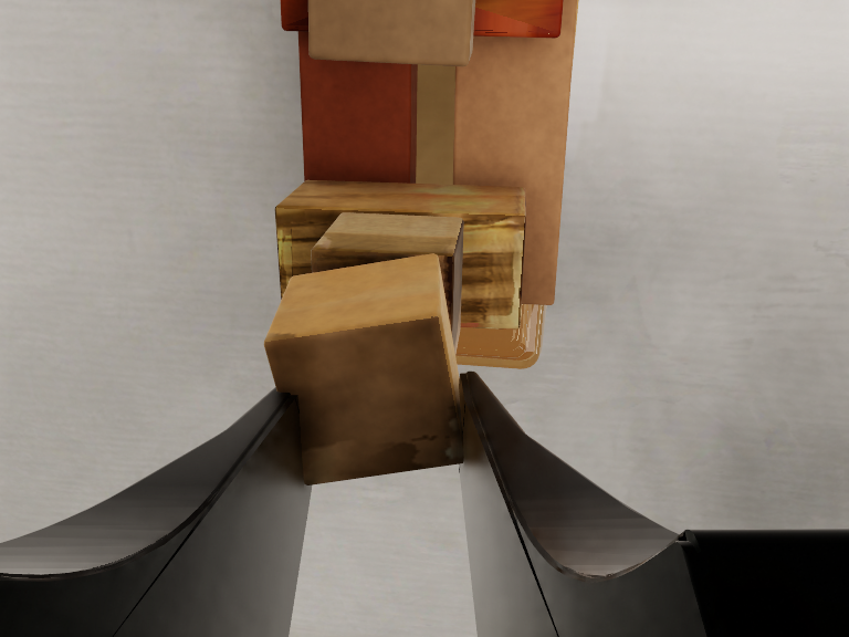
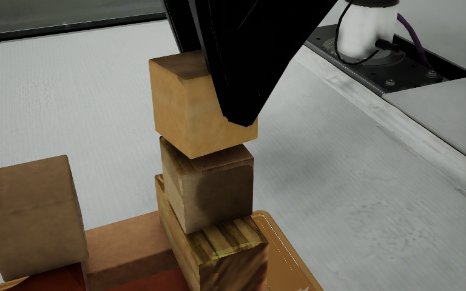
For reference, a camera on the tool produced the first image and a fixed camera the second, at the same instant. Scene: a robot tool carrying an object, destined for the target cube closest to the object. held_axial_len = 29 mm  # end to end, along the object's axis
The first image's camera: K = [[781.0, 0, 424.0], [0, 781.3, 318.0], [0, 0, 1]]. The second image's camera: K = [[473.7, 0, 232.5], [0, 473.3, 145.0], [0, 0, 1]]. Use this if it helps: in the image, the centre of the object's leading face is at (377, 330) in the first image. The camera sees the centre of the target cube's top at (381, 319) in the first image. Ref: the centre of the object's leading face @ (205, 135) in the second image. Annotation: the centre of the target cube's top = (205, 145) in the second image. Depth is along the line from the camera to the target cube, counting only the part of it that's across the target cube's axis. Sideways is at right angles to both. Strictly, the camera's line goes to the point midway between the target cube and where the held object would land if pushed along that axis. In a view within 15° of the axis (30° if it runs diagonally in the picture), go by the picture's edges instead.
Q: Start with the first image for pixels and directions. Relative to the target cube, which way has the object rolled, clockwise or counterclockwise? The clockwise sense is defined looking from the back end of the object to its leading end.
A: counterclockwise
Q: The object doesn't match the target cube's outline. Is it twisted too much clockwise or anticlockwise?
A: anticlockwise
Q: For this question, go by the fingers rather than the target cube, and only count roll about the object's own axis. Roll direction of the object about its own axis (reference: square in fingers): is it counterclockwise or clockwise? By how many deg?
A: 9° counterclockwise
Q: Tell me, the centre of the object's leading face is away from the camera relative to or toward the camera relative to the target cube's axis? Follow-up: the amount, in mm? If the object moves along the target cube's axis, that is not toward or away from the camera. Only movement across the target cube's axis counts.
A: 0 mm
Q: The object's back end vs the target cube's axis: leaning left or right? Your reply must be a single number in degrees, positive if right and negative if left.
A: 7
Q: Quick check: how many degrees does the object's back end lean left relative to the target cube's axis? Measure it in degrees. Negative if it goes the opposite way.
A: -7
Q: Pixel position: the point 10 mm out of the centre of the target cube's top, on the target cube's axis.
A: (373, 339)
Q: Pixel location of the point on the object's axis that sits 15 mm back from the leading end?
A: (373, 366)
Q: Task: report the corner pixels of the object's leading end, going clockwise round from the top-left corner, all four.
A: (289, 275), (437, 251), (460, 382), (322, 403)
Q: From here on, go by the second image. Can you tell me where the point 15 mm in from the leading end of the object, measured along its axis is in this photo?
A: (203, 98)
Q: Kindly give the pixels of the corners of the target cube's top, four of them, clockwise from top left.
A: (157, 135), (225, 120), (255, 156), (180, 175)
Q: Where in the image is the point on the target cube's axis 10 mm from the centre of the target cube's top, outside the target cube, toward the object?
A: (203, 123)
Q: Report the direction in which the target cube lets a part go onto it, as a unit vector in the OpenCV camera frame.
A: [0.01, 0.83, 0.55]
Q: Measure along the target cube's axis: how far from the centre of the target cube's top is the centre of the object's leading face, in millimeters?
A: 5 mm
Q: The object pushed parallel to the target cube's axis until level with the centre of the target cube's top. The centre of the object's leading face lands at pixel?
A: (206, 145)
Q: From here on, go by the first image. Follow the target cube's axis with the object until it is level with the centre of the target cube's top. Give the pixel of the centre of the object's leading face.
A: (381, 321)
